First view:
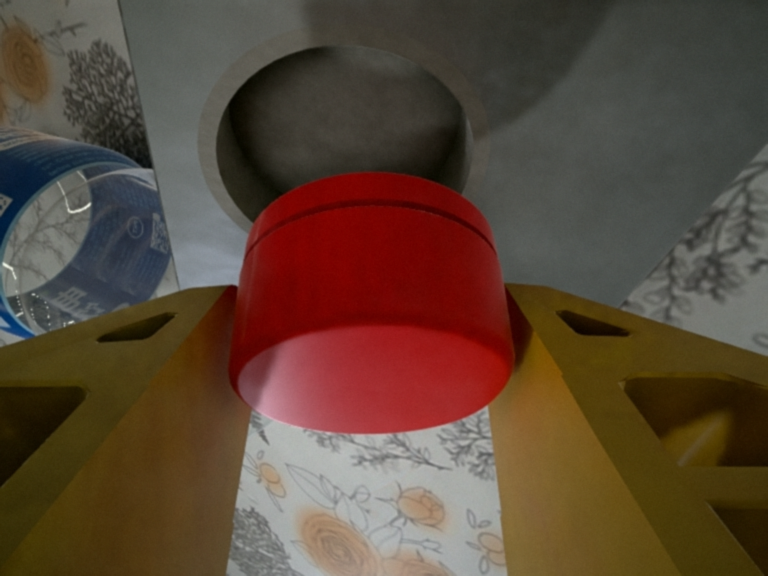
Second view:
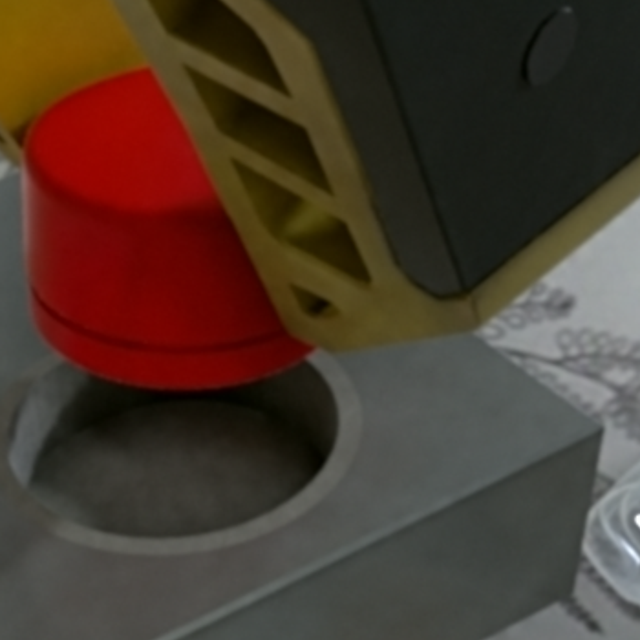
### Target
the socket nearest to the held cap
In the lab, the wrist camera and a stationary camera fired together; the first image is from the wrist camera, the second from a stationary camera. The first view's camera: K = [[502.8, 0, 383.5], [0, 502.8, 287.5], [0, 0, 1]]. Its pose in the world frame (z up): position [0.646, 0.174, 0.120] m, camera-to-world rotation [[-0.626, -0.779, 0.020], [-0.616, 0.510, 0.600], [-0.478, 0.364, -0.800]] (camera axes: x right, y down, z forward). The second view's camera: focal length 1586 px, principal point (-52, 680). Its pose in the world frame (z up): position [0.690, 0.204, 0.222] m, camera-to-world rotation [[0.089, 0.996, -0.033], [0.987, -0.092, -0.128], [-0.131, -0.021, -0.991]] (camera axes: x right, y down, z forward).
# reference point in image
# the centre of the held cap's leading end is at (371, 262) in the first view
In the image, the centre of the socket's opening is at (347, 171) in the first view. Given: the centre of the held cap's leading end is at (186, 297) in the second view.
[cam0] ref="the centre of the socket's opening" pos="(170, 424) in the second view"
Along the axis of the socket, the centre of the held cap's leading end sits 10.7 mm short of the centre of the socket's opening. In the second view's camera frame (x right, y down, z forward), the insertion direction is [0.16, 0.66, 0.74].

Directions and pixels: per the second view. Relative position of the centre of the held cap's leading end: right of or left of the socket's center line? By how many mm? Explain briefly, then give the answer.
Leading end at (186, 297), socket at (170, 424)
Gap along the axis ≈ 10.7 mm
Pushed straight in, it lands at (191, 387)
Its miss has a component of 23.6 px right
Scale that way ≈ 10.28 px/mm
Offset = 23.6 / 10.28 = 2.3 mm
Final answer: Right, 2.3 mm

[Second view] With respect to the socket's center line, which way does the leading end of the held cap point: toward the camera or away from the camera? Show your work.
If it were straight, the held cap would be seen about 55° from end-on
It's seen about 57° from end-on
Its rear end leans 57 - 55 = 2° away from the camera, so its leading end points toward the camera
Final answer: Toward

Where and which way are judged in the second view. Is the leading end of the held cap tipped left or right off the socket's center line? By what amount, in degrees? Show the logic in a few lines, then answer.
Leading end at (186, 297)
10 mm back along its center line: (188, 201)
If it were straight, that would be at (181, 204)
The difference has a component of 7.3 px right
At about 11.28 px/mm, that's 7.3 / 11.28 = 0.6 mm
Its rear end leans asin(0.6 / 10) = 3° that way, so its leading end points left
Final answer: Left, 3 degrees

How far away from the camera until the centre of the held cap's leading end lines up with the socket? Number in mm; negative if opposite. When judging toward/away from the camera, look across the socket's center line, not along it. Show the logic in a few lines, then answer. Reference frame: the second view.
The second view: leading end at (186, 297), socket at (170, 424)
The first view: leading end at (371, 262), socket at (347, 171)
Let g be the gap along the axis, d the offset away from the second view's camera, and s the offset to the right in the second view
s ≈ 2.3 mm
In the second view it looks 11.7 mm out along the axis: 0.77 g + 0.64 d - 0.01 s = 11.7
In the first view it looks 3.0 mm across the axis (right is positive): 0.8 d - 0.6 s = 3.0
Solving: g = 10.7 mm, d = 5.5 mm
Final answer: -5.5
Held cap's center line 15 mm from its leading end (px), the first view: (373, 376)
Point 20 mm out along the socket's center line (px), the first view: (346, 297)
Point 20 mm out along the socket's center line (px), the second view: (157, 248)
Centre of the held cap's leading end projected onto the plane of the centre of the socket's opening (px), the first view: (369, 202)

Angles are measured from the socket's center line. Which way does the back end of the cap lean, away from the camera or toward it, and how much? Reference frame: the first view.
Away from the camera, 4 degrees.

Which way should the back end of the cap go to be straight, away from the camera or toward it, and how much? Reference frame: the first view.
Toward the camera, 4 degrees.
